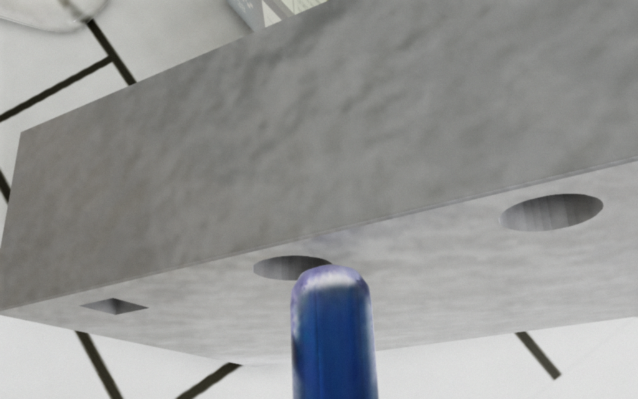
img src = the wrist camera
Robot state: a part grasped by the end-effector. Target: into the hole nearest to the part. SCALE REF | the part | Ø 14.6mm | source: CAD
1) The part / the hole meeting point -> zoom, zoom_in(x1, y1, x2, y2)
zoom_in(220, 159, 460, 399)
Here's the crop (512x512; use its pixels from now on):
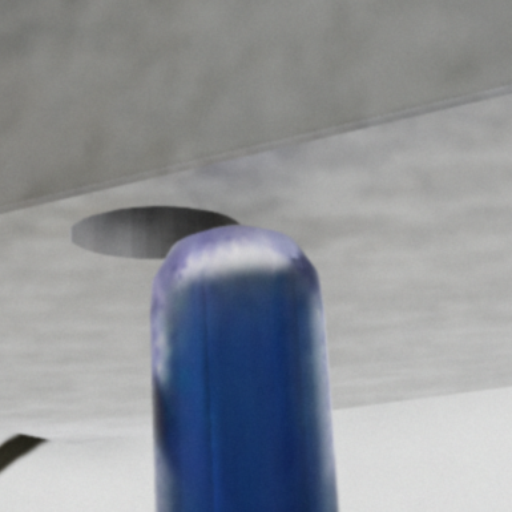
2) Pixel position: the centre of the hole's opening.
[156, 234]
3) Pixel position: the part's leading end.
[233, 237]
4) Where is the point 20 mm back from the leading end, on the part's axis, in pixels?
[245, 475]
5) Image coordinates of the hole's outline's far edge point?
[158, 259]
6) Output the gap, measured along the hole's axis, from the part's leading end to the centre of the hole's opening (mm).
4 mm
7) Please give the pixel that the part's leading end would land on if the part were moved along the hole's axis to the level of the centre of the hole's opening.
[231, 198]
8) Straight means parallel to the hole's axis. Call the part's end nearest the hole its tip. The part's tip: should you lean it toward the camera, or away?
toward
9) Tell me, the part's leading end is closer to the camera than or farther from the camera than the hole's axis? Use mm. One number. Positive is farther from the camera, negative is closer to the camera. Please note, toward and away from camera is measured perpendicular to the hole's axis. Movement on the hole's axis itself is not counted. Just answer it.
-10
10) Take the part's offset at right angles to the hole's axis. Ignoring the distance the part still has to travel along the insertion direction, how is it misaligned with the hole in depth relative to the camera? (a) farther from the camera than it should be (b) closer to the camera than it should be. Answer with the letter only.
b
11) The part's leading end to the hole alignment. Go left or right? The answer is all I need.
Left
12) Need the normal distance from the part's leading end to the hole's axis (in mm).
12 mm
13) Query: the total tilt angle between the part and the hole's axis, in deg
4°
